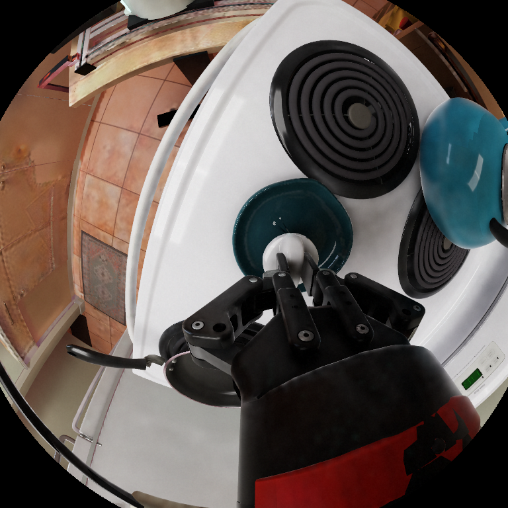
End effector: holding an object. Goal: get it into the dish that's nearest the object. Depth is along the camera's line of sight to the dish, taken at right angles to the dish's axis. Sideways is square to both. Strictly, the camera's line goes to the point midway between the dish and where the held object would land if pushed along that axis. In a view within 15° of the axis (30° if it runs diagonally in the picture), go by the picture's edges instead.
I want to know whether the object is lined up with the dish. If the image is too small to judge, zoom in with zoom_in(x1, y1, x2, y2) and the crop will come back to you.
zoom_in(160, 100, 390, 330)
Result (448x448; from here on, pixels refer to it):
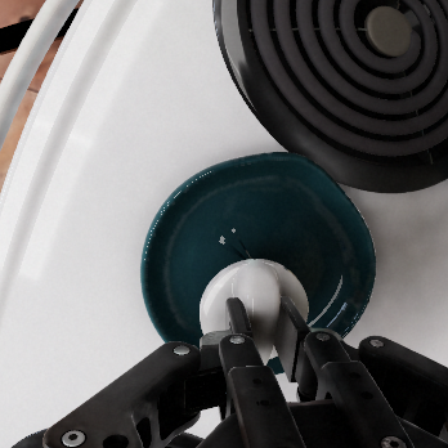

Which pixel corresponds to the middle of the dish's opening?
(266, 280)

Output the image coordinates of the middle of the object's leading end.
(253, 310)

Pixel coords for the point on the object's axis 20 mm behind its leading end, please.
(261, 330)

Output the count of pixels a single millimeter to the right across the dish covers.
1.9

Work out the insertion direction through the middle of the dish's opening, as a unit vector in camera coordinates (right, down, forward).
[-0.03, -0.44, 0.90]

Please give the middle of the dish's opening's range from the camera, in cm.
19.8 cm

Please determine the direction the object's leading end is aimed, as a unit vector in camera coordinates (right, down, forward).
[-0.01, -0.39, 0.92]

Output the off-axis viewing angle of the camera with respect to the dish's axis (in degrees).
27 deg

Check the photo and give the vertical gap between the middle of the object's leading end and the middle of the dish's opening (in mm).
21.2 mm

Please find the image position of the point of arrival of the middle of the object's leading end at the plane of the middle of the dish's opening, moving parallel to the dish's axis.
(245, 291)

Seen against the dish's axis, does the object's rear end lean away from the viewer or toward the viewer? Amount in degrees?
toward, 3 deg

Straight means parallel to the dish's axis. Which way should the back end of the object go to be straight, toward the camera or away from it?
Away from the camera, by 3°.
